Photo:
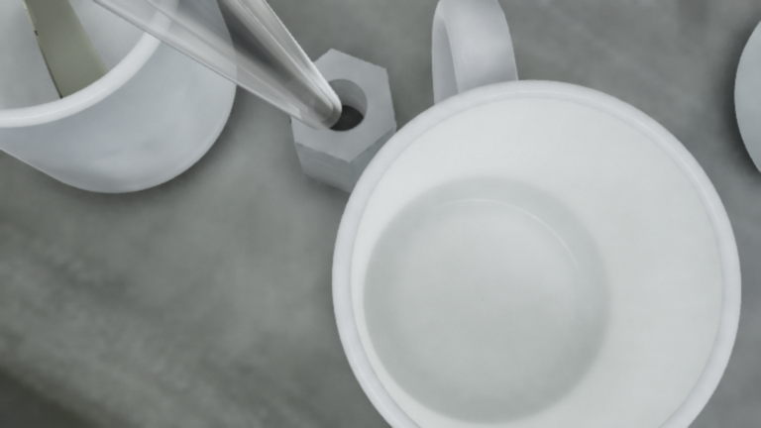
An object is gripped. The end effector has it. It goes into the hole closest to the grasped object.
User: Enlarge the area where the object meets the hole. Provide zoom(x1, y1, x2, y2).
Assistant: zoom(230, 30, 400, 200)
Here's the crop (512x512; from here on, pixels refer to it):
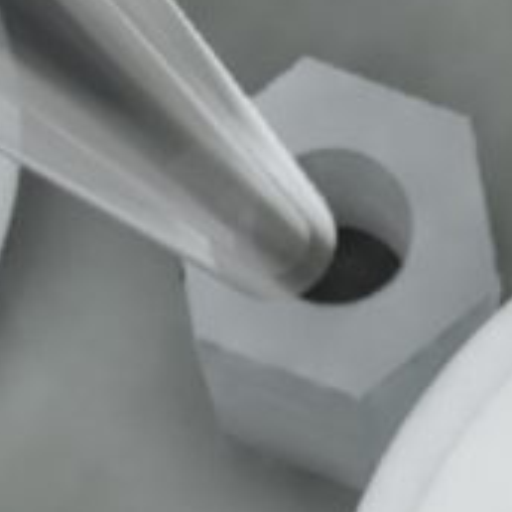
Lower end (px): [272, 237]
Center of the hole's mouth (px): [332, 226]
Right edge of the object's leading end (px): [335, 237]
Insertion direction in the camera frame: [-0.02, 0.14, 0.99]
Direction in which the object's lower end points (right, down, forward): [0.02, -0.03, 1.00]
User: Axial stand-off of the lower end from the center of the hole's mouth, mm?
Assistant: Can't tell exactly from nearly end-on: about 0 to 21 mm. A side view would settle it.
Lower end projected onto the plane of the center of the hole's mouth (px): [272, 240]
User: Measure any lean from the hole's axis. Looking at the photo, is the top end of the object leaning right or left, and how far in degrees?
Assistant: Left, 2°
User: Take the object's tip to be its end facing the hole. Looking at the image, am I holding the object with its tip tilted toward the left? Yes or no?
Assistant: No
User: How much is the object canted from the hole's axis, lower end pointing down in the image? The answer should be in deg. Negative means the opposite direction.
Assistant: -10
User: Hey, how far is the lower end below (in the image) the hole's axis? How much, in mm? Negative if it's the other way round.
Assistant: 1
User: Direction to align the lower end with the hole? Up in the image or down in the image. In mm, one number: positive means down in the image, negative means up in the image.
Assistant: -1
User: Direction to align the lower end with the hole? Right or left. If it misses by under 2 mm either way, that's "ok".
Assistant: Right
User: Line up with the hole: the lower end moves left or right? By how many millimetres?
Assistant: 5 mm right
